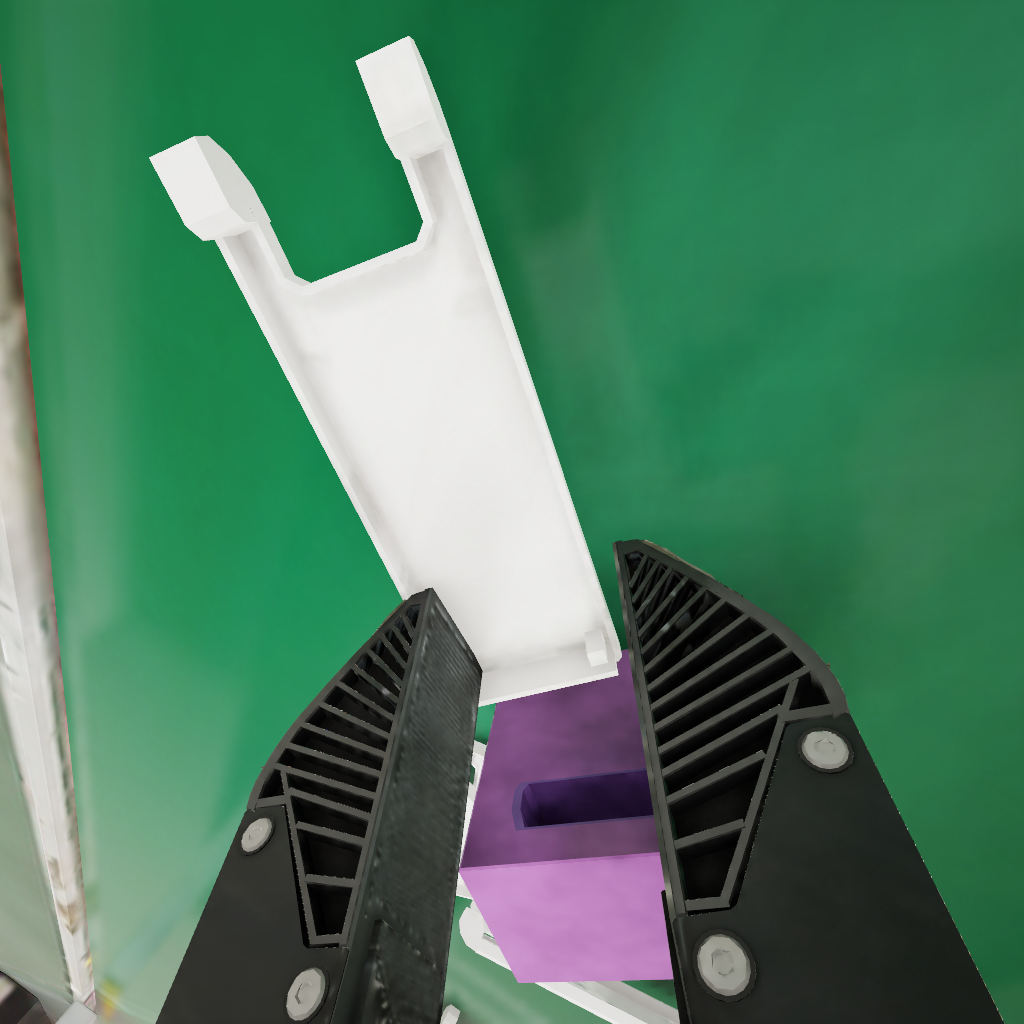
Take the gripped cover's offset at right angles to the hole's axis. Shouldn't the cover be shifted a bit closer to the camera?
Yes
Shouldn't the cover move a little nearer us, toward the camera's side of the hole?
Yes
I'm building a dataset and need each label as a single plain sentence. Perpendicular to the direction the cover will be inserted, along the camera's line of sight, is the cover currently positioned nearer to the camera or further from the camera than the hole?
It is positioned further from the camera.
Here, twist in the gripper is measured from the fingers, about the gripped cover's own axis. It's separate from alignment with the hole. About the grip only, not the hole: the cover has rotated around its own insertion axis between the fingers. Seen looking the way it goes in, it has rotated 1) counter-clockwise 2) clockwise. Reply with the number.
1
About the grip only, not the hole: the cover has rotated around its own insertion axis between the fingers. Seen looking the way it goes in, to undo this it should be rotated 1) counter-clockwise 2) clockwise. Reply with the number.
2
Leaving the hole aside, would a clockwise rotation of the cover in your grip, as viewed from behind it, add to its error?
No
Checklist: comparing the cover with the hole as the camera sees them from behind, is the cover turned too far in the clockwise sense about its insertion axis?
No
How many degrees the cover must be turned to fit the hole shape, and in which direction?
5° clockwise
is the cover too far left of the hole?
yes
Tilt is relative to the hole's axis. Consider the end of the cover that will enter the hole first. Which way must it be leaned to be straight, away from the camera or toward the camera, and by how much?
Toward the camera, 3°
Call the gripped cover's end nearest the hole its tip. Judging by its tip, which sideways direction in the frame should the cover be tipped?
Left
